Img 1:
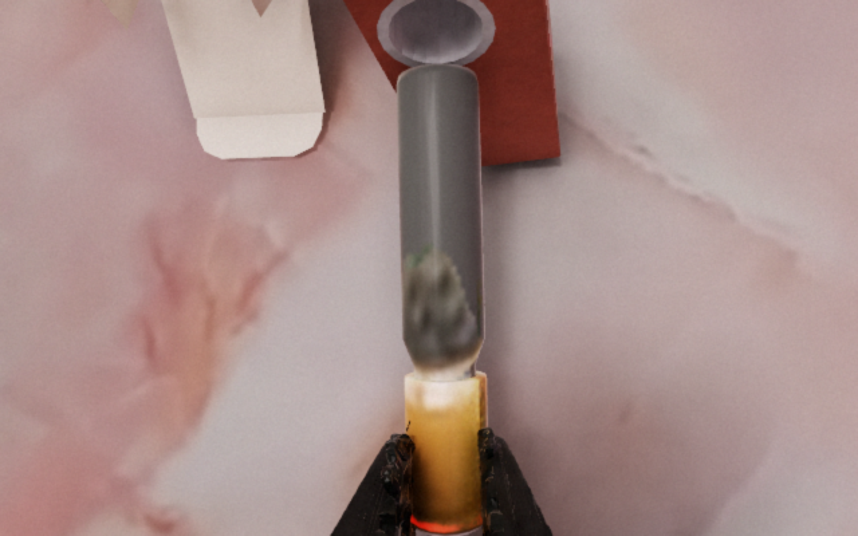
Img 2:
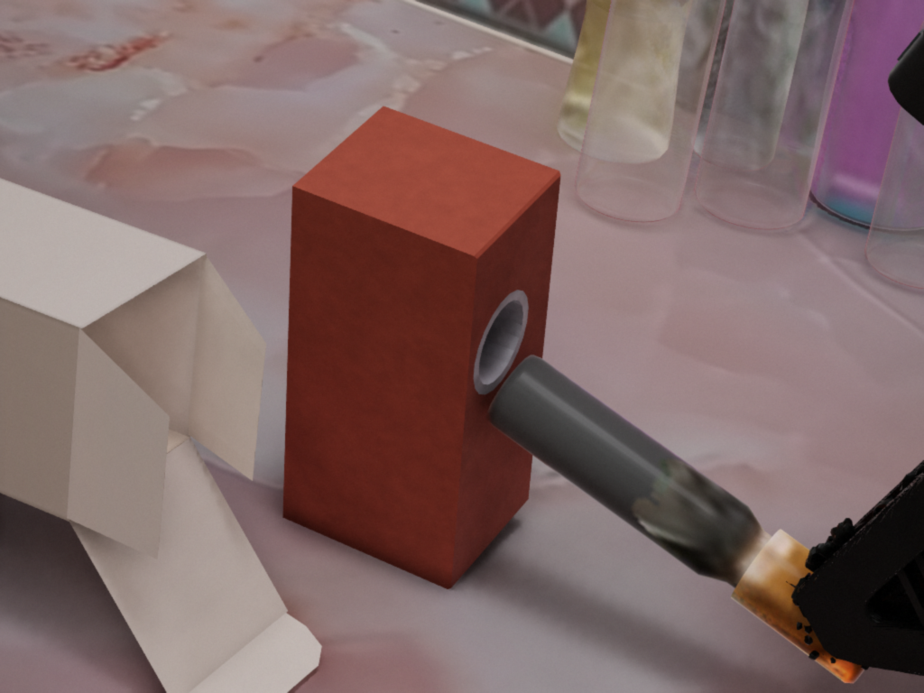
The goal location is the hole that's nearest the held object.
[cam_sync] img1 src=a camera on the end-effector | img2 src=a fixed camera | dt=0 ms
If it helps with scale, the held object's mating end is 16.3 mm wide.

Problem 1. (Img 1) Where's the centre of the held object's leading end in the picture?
(437, 78)
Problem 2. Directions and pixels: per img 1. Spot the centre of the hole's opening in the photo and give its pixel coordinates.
(435, 33)
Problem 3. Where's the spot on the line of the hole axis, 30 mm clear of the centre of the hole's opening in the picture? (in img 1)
(436, 180)
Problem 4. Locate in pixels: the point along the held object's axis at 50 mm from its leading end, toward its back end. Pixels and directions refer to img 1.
(442, 329)
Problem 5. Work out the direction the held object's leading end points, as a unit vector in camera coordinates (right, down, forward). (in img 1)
[-0.02, -1.00, 0.01]
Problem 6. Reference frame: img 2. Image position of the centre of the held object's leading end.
(510, 386)
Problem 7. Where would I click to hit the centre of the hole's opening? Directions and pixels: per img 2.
(501, 342)
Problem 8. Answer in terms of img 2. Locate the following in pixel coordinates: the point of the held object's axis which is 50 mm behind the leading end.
(716, 536)
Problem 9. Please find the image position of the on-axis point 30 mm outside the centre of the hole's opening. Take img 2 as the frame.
(637, 396)
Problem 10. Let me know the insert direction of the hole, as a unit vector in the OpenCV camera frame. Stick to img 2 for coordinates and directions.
[-0.87, -0.35, 0.36]
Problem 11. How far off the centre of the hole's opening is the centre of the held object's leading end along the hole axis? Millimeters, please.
4 mm
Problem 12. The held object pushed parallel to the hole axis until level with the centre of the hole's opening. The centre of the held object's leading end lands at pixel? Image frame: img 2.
(493, 380)
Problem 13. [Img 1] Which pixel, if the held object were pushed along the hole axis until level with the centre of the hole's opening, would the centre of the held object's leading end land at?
(437, 62)
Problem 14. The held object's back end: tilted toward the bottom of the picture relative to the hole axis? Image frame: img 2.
Yes
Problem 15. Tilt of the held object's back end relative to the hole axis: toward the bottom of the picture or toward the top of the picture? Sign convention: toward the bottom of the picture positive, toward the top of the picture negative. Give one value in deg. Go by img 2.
14
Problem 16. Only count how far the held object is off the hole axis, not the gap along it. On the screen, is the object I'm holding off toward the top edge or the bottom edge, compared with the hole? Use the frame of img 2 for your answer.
bottom
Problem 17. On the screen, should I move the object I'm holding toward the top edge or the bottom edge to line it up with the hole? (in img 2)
top
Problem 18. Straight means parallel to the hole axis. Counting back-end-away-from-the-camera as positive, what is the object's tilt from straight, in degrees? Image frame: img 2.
8 degrees
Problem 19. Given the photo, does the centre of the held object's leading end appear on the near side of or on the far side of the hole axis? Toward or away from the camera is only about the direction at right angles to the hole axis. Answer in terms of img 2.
Far side
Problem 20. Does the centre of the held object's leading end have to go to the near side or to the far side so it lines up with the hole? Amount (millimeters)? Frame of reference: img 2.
Near side, 4 mm
